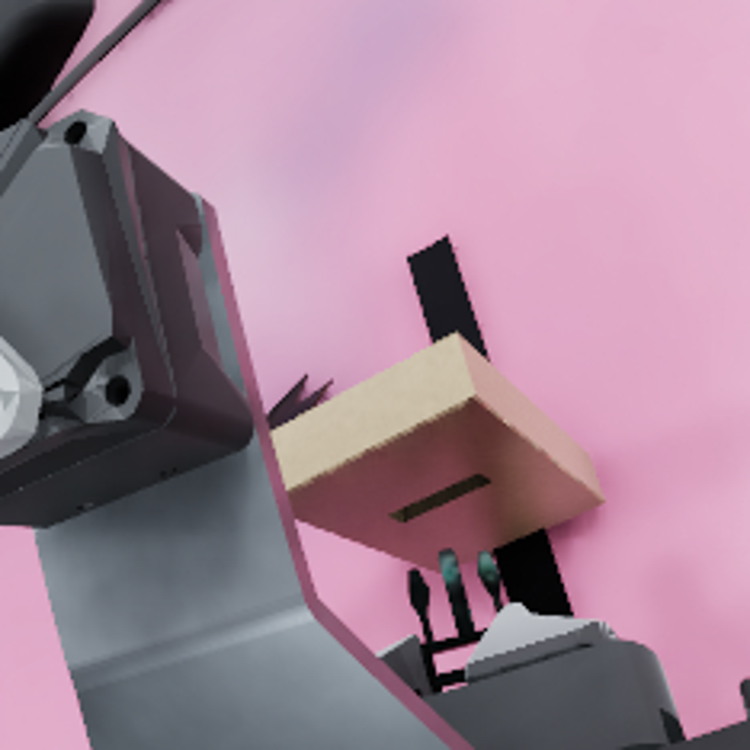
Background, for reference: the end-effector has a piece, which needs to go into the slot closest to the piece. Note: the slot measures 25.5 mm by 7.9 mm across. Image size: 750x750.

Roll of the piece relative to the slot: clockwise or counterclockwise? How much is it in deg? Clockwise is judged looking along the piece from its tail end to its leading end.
24° clockwise
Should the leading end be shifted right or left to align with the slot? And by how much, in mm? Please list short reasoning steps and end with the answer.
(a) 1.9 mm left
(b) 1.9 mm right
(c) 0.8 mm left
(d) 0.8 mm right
Leading end at [445, 551], slot at [439, 498]
Gap along the axis ≈ 13.3 mm
Pushed straight in, it lands at [431, 499]
Its miss has a component of 8.0 px left
Scale that way ≈ 4.25 px/mm
Offset = 8.0 / 4.25 = 1.9 mm
Answer: b
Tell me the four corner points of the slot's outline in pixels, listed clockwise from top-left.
[386, 515], [478, 472], [493, 481], [402, 523]
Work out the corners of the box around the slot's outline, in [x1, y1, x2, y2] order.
[386, 472, 493, 523]
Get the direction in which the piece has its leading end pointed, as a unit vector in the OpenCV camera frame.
[-0.26, -0.88, 0.39]
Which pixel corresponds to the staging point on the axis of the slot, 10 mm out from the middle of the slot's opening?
[450, 537]
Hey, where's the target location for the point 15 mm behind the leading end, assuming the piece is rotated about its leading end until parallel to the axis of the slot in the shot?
[462, 612]
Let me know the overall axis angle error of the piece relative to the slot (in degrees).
1
